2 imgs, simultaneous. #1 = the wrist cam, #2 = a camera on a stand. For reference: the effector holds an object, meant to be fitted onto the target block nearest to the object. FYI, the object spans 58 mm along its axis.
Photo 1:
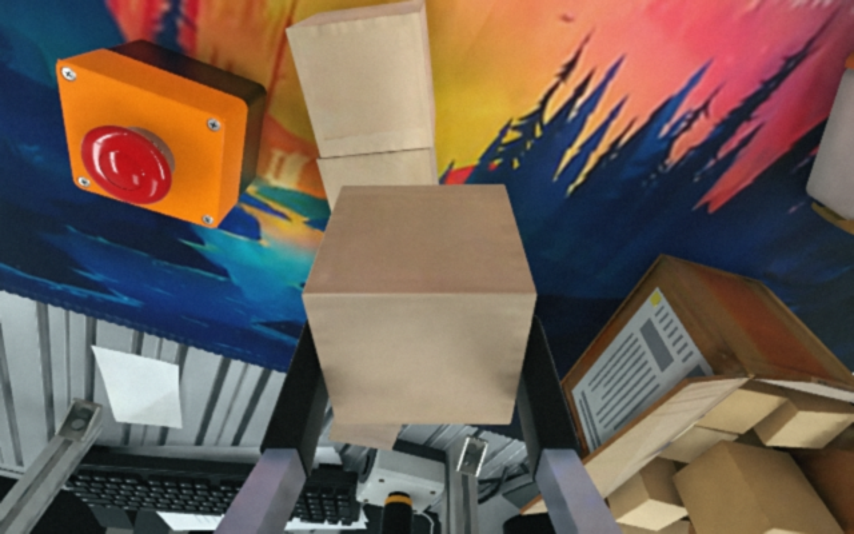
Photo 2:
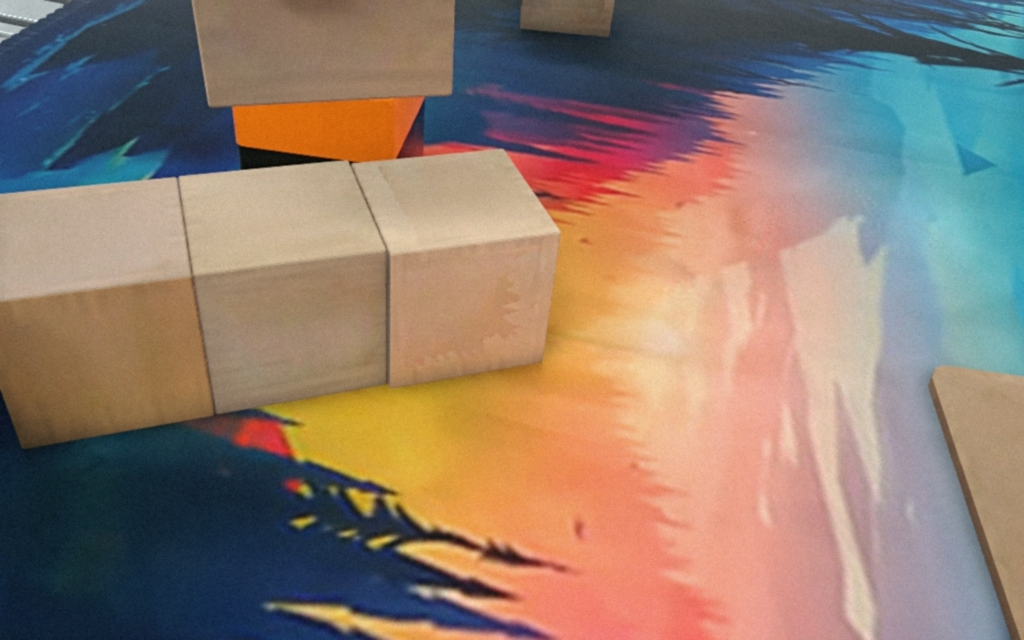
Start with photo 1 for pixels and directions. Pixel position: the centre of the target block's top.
(382, 205)
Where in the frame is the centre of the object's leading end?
(424, 250)
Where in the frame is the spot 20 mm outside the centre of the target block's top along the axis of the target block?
(377, 224)
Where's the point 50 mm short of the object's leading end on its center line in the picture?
(421, 347)
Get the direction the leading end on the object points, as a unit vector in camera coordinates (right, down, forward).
[0.01, -0.62, 0.78]
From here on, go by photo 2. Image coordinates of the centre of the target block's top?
(278, 211)
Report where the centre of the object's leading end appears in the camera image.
(323, 51)
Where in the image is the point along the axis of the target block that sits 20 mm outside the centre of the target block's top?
(273, 157)
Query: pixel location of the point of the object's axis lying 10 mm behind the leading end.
(320, 15)
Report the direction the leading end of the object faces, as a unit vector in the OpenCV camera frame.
[-0.07, 0.76, 0.64]
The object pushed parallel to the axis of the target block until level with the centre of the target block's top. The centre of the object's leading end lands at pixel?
(332, 252)
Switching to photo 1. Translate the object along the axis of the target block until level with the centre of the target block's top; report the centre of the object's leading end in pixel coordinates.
(428, 179)
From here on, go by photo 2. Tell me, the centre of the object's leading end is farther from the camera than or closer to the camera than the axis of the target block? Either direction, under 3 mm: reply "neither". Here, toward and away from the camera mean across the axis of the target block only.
closer
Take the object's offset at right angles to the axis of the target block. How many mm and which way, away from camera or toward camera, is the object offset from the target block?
24.9 mm toward the camera.
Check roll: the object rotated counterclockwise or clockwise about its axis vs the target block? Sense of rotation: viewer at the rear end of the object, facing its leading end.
clockwise
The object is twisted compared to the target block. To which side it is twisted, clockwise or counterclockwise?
Clockwise
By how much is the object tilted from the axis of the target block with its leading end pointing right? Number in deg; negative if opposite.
+1.3
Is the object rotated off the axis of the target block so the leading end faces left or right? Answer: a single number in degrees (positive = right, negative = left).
+1.3
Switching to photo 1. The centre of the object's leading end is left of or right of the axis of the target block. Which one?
right
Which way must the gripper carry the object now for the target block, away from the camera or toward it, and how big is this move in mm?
Away from the camera, 19.4 mm.
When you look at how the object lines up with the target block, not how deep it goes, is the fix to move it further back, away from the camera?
Yes
